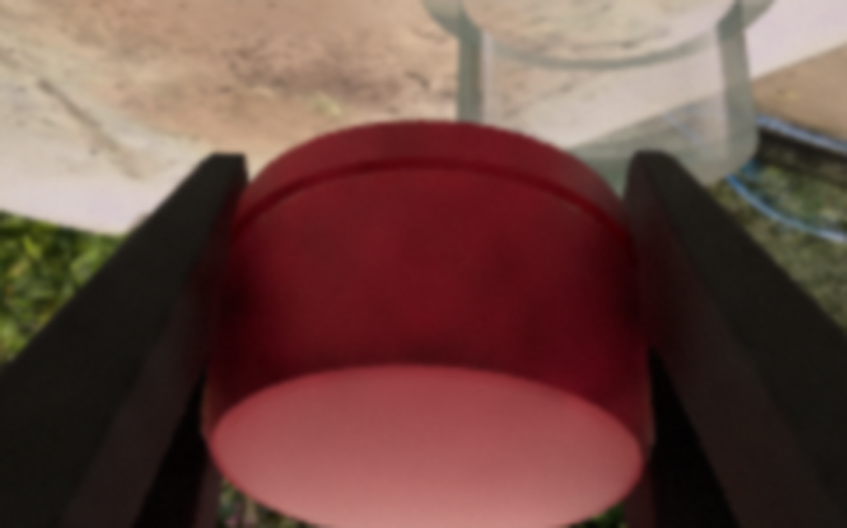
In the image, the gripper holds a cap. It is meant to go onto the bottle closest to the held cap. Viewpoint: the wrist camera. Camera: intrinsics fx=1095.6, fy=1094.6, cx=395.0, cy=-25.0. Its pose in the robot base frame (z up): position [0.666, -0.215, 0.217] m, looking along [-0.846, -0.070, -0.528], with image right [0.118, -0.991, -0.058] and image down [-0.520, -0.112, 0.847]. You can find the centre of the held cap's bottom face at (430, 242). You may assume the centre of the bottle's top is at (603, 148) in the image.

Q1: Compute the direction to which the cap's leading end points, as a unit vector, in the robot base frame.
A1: [-0.24, -0.02, -0.97]

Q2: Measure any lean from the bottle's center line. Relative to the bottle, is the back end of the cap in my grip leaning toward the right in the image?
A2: Yes

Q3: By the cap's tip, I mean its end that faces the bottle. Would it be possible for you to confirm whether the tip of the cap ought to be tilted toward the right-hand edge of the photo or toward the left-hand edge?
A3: It ought to be tilted toward the right-hand edge.

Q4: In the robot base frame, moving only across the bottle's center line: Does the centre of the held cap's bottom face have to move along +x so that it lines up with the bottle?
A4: Yes

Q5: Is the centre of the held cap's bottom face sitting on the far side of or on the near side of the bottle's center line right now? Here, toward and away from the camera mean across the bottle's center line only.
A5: Near side

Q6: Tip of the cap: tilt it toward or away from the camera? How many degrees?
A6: Toward, 14°

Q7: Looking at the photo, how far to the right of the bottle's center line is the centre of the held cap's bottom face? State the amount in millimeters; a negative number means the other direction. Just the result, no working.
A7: -14

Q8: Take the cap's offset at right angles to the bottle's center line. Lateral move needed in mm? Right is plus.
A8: 14 mm
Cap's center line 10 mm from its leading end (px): (427, 359)
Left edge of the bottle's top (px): (454, 145)
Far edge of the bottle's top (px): (594, 201)
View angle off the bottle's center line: 67°
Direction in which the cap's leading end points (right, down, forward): [0.05, -0.70, 0.72]
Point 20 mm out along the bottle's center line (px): (614, 396)
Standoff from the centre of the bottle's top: 9 mm
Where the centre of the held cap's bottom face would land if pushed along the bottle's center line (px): (435, 139)
